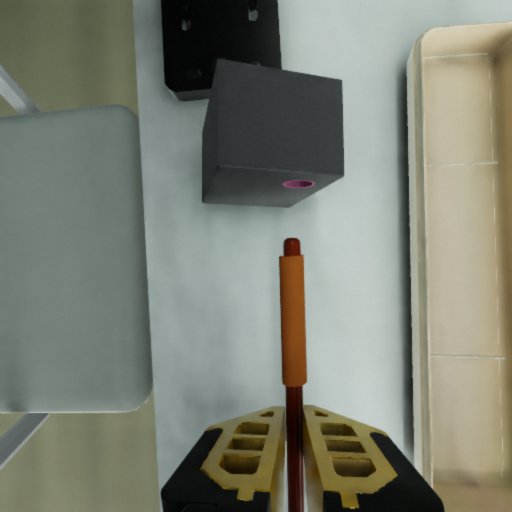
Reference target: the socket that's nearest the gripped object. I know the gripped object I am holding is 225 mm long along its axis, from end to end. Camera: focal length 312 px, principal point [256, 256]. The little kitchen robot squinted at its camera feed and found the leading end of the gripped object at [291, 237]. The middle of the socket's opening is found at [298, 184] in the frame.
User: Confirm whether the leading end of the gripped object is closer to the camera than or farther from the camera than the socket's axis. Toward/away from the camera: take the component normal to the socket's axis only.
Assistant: closer

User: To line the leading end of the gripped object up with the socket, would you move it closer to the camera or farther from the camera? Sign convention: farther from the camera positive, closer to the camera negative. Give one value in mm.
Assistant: 4

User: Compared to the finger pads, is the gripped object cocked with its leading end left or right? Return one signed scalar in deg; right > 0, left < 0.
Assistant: 0

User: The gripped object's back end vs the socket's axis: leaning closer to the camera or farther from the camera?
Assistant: farther

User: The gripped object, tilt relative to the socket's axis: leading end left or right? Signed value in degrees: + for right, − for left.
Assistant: 0
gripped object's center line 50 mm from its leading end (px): [293, 358]
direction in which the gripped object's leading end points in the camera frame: [-0.02, -1.00, 0.00]
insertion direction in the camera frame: [-0.01, -1.00, 0.06]
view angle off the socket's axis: 74°
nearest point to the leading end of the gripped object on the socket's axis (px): [299, 238]
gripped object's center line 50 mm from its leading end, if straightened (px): [293, 360]
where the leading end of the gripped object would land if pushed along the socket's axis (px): [290, 182]
